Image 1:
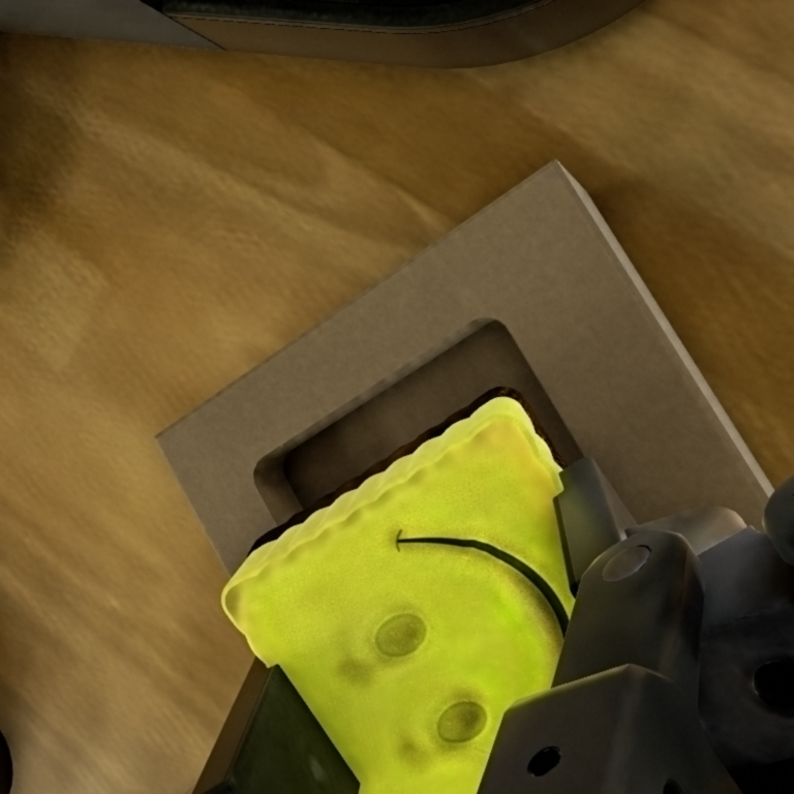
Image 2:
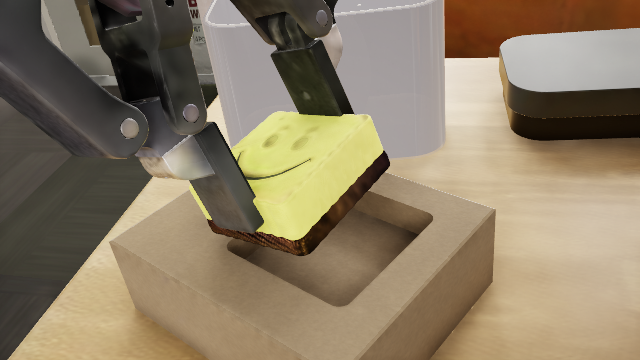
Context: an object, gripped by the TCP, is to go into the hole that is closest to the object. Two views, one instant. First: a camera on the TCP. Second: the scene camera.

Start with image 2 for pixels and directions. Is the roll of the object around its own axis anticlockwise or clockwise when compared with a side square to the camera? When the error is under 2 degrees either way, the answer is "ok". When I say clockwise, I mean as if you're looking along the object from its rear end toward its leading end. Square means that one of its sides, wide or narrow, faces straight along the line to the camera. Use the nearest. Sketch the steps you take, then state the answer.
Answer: Across its leading end, its midline runs from (253, 245) to (341, 156)
Square to the camera, that would run from (236, 229) to (363, 167)
So it's rolled about 34° anticlockwise
Answer: anticlockwise
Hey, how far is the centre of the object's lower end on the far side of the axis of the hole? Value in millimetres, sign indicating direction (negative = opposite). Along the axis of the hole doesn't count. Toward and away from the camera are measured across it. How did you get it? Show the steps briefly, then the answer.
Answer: Image 2: leading end at (300, 198), hole at (329, 231)
Image 1: leading end at (463, 596), hole at (443, 531)
Let g be the gap along the axis, d the offset away from image 2's camera, and s the offset to the right in image 2
s ≈ -8.7 mm
In image 2 it looks 13.5 mm out along the axis: 0.78 g + 0.62 d + 0.02 s = 13.5
In image 1 it looks 10.4 mm across the axis (down is positive): 0.67 d - 0.75 s = 10.4
Solving: g = 12.9 mm, d = 5.8 mm
Answer: 5.8
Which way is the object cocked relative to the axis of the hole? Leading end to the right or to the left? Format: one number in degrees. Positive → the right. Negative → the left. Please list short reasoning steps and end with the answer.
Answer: Leading end at (300, 198)
20 mm back along its center line: (278, 153)
If it were straight, that would be at (292, 151)
The difference has a component of 14.2 px to the left
At about 2.89 px/mm, that's 14.2 / 2.89 = 4.9 mm
Its rear end leans asin(4.9 / 20) = 14° that way, so its leading end points to the right
Answer: 14
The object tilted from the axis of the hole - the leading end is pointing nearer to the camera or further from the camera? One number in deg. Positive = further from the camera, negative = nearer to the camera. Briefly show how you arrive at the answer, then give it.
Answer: Leading end at (300, 198)
20 mm back along its center line: (278, 153)
If it were straight, that would be at (292, 151)
The difference has a component of 1.7 px further from the camera
At about 1.48 px/mm, that's 1.7 / 1.48 = 1.1 mm
Its rear end leans asin(1.1 / 20) = 3° that way, so its leading end points nearer to the camera
Answer: -3
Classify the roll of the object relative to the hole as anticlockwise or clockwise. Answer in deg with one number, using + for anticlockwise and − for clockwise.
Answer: 1
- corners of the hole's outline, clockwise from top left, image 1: (245, 468), (494, 306), (673, 604), (395, 740)
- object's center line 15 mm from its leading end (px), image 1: (459, 635)
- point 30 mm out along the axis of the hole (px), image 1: (384, 571)
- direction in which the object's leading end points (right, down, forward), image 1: [0.11, -0.17, 0.98]
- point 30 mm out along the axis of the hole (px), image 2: (319, 163)
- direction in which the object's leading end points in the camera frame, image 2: [0.37, 0.79, 0.49]
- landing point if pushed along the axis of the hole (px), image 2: (304, 225)
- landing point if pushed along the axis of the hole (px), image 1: (483, 576)
